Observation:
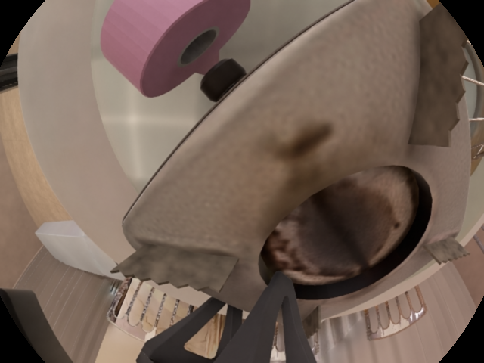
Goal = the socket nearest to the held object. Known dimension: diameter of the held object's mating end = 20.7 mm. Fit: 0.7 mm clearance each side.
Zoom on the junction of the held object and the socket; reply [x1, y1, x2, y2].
[110, 10, 350, 250]
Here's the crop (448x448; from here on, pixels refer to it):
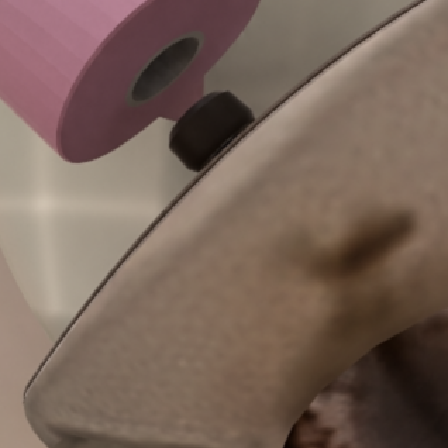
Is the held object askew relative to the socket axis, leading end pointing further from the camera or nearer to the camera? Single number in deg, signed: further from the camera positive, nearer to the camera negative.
0
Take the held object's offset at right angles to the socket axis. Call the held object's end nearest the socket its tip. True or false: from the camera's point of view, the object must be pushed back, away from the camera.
True
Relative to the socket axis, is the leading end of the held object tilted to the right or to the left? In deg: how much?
0°
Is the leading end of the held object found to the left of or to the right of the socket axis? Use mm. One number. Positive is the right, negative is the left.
-4
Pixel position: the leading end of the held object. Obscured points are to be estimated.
[193, 114]
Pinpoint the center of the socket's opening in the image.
[165, 69]
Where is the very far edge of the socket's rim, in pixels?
[174, 78]
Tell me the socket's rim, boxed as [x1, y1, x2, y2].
[132, 37, 198, 101]
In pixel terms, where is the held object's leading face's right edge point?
[222, 87]
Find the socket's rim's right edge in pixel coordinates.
[198, 39]
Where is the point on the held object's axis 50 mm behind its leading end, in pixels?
[331, 259]
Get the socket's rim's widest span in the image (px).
88 px
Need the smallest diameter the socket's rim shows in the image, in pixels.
28 px
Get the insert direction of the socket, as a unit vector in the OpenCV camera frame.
[-0.68, -0.65, -0.33]
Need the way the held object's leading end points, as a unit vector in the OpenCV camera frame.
[-0.69, -0.65, -0.32]
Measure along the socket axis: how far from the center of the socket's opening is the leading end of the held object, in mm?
15 mm
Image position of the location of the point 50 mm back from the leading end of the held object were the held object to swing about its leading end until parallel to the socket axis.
[330, 259]
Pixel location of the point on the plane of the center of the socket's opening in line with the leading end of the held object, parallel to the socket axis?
[151, 75]
